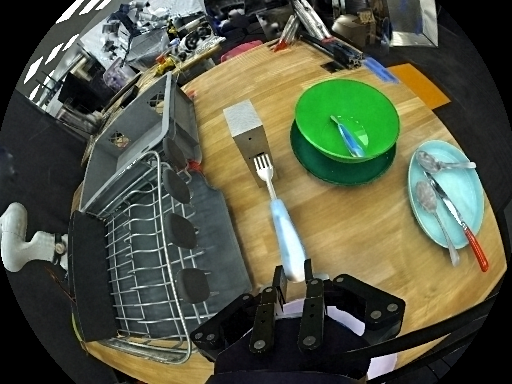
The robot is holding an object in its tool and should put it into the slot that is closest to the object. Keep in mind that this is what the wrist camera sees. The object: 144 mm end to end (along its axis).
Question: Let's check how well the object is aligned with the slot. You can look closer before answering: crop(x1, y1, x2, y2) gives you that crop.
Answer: crop(220, 110, 320, 210)
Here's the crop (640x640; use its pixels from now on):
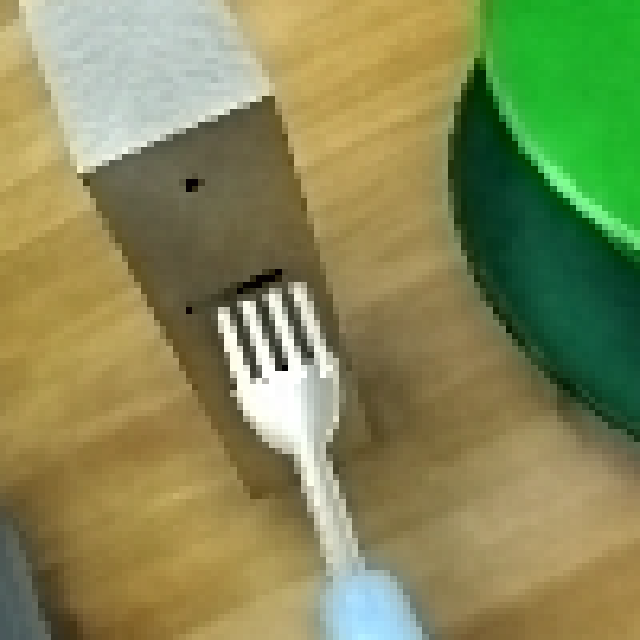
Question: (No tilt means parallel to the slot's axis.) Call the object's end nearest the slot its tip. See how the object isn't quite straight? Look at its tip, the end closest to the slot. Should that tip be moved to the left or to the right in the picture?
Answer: Left
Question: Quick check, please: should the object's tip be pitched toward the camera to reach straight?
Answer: No
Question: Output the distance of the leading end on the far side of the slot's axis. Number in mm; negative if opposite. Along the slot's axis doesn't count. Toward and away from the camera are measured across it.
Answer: -7.5
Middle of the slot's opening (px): (234, 291)
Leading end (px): (258, 296)
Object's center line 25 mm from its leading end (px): (298, 414)
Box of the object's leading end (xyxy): [212, 278, 304, 313]
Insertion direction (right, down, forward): [-0.31, -0.85, 0.43]
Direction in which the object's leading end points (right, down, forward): [-0.26, -0.90, 0.34]
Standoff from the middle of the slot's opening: 8.5 mm
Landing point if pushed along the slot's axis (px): (243, 261)
